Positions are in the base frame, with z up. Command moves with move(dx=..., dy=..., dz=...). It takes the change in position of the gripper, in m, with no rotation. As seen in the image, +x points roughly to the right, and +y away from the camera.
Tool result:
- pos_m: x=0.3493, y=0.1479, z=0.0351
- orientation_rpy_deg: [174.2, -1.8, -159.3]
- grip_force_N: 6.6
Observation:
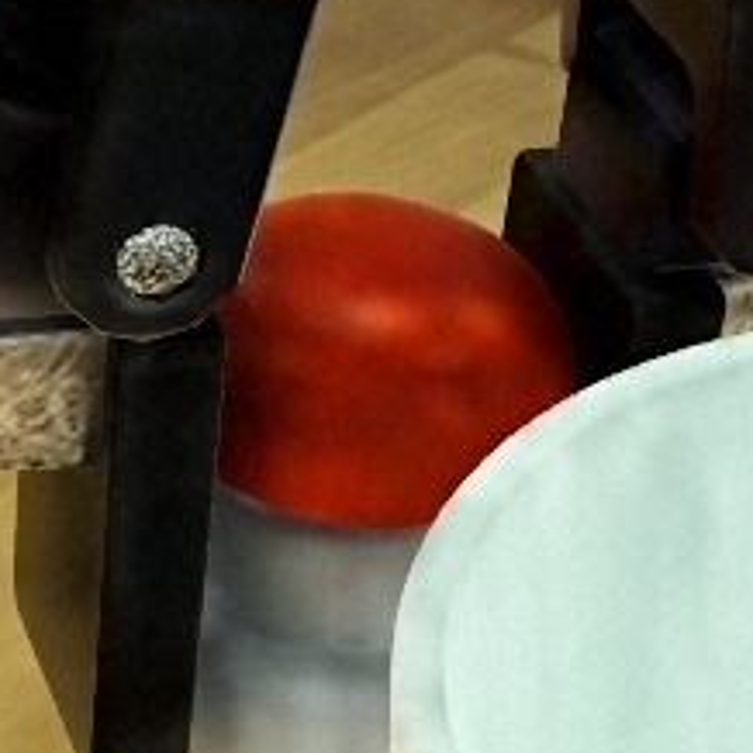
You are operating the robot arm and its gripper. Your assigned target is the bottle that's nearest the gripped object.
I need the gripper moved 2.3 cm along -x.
move(dx=-0.0230, dy=0.0000, dz=0.0000)
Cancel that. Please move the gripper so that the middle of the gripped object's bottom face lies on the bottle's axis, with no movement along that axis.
move(dx=-0.0006, dy=0.0023, dz=0.0000)
